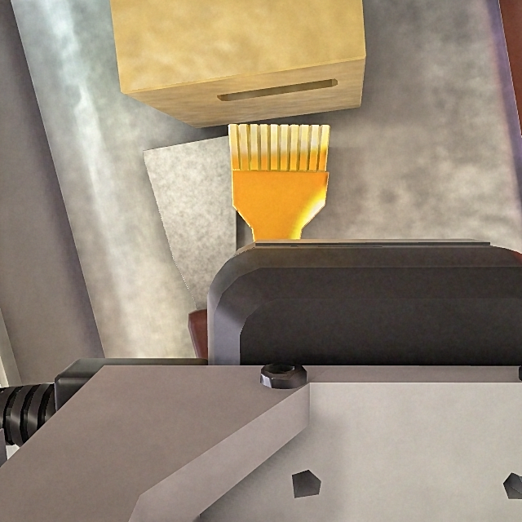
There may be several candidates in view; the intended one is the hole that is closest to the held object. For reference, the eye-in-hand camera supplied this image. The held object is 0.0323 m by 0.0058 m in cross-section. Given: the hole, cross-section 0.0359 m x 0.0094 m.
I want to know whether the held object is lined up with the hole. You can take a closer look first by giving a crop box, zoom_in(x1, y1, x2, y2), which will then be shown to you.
zoom_in(150, 40, 370, 260)
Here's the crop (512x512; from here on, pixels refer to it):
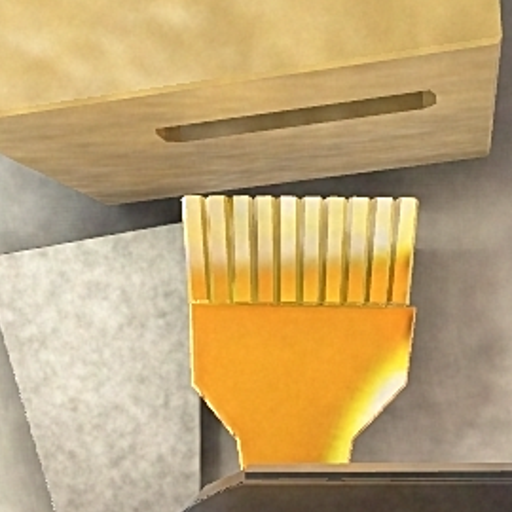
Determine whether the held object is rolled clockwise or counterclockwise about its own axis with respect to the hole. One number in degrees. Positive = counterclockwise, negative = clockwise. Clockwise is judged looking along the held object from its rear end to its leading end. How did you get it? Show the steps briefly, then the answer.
Across its leading end, its midline runs from (182, 199) to (417, 201)
Matched to the hole, that would run from (185, 203) to (418, 196)
So it's rolled about 10° clockwise
Answer: -10
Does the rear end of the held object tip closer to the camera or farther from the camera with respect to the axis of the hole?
closer
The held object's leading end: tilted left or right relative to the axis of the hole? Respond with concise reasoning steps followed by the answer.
Leading end at (299, 200)
30 mm back along its center line: (297, 419)
If it were straight, that would be at (318, 418)
The difference has a component of 21.6 px left
At about 7.18 px/mm, that's 21.6 / 7.18 = 3.0 mm
Its rear end leans asin(3.0 / 30) = 6° that way, so its leading end points right
Answer: right
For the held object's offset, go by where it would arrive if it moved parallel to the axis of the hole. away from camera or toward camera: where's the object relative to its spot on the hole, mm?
away from camera, 9.3 mm
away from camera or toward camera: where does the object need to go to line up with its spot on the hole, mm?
toward camera, 9.3 mm
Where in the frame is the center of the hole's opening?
(294, 118)
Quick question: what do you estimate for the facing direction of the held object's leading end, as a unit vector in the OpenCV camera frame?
[0.01, -1.00, -0.07]
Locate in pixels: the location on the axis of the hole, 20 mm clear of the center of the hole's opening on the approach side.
(308, 275)
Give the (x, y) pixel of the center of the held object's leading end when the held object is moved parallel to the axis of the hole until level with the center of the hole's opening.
(294, 134)
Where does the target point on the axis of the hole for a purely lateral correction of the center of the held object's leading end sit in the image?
(301, 187)
